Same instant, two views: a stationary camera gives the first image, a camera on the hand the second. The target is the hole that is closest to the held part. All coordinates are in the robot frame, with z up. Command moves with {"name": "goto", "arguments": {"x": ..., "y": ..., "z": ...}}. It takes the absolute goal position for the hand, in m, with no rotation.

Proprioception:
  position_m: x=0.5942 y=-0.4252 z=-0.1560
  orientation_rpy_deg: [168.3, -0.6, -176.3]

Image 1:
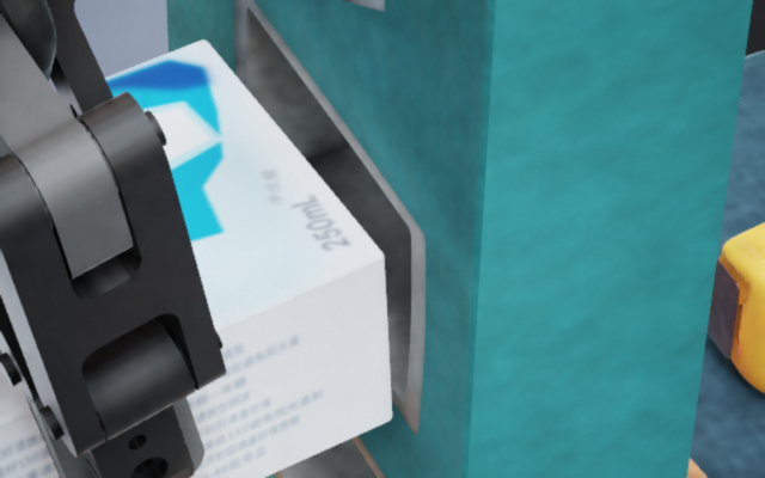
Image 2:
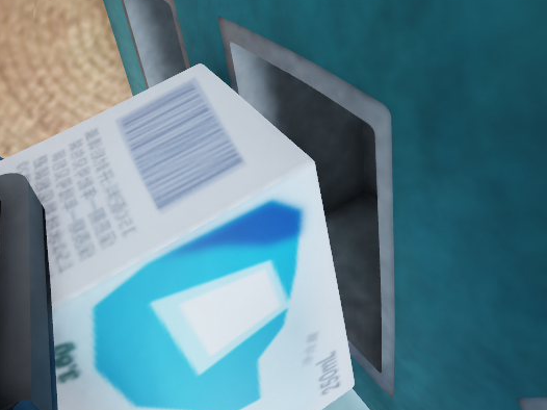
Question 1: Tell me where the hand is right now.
x=0.5942 y=-0.4252 z=-0.1560
